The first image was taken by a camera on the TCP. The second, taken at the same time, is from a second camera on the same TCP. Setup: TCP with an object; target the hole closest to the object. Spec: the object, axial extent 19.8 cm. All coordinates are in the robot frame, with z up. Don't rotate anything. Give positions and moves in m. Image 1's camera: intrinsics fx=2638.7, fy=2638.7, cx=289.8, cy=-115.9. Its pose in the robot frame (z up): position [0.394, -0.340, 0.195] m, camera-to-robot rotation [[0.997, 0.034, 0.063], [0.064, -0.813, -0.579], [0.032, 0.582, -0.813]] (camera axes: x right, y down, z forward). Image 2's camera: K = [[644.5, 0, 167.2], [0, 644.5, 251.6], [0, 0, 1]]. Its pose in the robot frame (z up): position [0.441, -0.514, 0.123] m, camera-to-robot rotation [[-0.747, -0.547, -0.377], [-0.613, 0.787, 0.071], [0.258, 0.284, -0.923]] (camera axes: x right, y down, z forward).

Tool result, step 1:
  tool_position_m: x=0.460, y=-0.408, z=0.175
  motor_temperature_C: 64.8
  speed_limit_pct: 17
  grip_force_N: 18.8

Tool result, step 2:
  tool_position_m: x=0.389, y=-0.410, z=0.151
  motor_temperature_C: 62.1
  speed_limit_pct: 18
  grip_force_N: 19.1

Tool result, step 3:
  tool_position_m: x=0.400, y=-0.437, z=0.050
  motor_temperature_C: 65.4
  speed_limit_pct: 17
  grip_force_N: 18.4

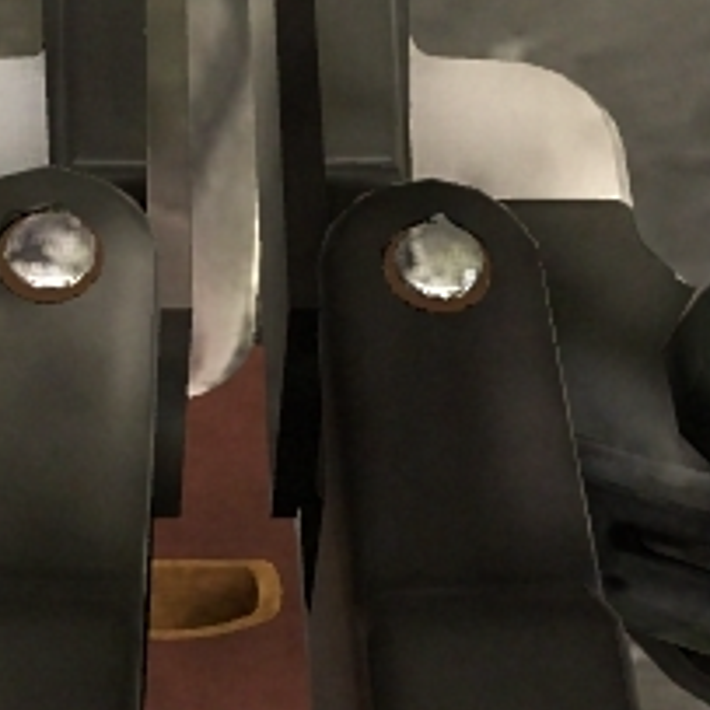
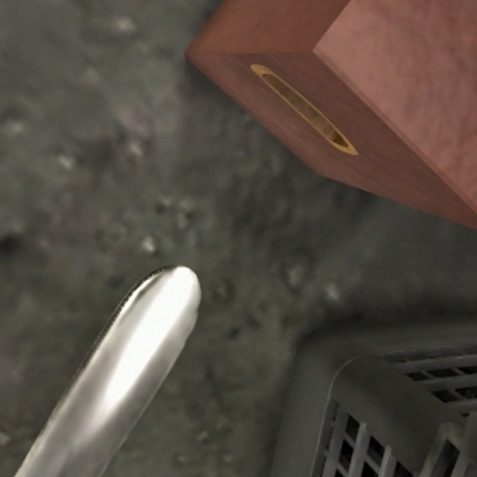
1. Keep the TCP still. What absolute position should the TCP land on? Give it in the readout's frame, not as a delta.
x=0.400, y=-0.437, z=0.050
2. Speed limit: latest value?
17%
